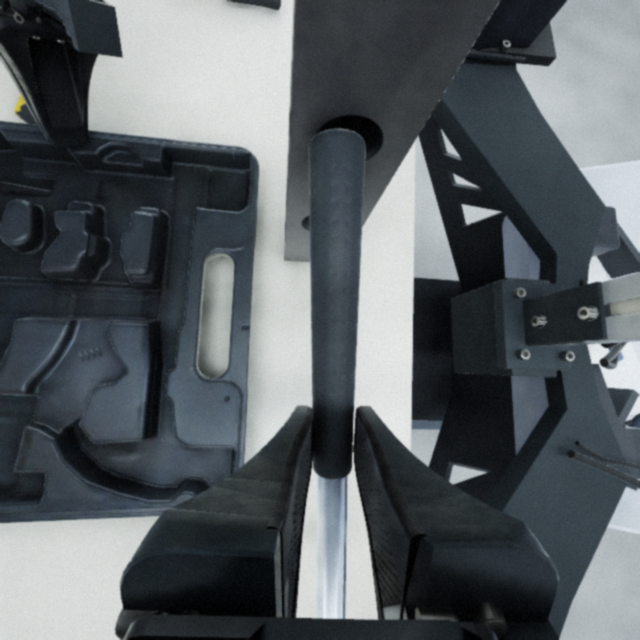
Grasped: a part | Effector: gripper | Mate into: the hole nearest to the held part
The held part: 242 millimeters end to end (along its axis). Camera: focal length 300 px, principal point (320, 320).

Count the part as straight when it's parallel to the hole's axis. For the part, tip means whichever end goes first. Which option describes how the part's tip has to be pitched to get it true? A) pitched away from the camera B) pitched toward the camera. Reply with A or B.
A
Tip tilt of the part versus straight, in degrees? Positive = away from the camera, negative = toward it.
-10°
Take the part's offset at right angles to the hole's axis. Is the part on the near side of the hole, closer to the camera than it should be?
Yes
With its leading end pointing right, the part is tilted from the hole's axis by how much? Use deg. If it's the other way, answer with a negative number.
1
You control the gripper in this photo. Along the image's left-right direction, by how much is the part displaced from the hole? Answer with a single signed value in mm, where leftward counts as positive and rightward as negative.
+5 mm
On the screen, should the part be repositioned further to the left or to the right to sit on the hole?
It should be repositioned further to the right.
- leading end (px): (337, 143)
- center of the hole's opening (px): (348, 143)
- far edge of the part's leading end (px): (337, 157)
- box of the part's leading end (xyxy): [309, 125, 365, 157]
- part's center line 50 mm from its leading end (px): (334, 270)
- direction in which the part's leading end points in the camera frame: [0.02, -1.00, -0.03]
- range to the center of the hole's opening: 14.1 cm
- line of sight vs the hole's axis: 51°
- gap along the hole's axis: 2 mm
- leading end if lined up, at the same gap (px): (348, 148)
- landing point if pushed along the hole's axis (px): (337, 138)
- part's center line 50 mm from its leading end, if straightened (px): (336, 265)
